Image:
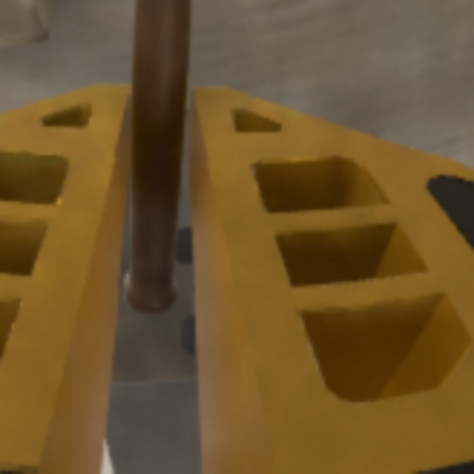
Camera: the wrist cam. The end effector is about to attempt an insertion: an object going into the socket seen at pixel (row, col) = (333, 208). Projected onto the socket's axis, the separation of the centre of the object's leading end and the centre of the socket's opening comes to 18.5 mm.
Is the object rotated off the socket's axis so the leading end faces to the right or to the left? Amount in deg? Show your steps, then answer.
Leading end at (150, 296)
50 mm back along its center line: (160, 55)
If it were straight, that would be at (133, 53)
The difference has a component of 26.8 px to the right
At about 8.53 px/mm, that's 26.8 / 8.53 = 3.1 mm
Its tail end leans asin(3.1 / 50) = 4° that way, so its leading end points to the left
Final answer: Left, 4°
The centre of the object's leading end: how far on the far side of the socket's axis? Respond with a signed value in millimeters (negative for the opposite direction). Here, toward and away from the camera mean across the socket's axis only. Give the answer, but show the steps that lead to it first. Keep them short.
Leading end at (150, 296), socket at (208, 333)
Gap along the axis ≈ 18.5 mm
Pushed straight in, it lands at (154, 352)
Its miss has a component of 16.7 px nearer to the camera
Scale that way ≈ 4.45 px/mm
Offset = 16.7 / 4.45 = 3.8 mm
Final answer: -3.8
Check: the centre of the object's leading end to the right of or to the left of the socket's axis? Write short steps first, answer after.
Leading end at (150, 296), socket at (208, 333)
Gap along the axis ≈ 18.5 mm
Pushed straight in, it lands at (154, 352)
Its miss has a component of 54.5 px to the left
Scale that way ≈ 5.75 px/mm
Offset = 54.5 / 5.75 = 9.5 mm
Final answer: Left
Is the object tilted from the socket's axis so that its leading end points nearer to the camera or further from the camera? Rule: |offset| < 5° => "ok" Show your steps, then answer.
Leading end at (150, 296)
50 mm back along its center line: (160, 55)
If it were straight, that would be at (133, 53)
The difference has a component of 1.5 px nearer to the camera
At about 4.91 px/mm, that's 1.5 / 4.91 = 0.3 mm
Its tail end leans asin(0.3 / 50) = 0° that way
Final answer: ok
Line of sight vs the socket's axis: 32°
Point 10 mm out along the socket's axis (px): (209, 304)
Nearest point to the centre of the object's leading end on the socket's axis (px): (210, 276)
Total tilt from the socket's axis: 4°
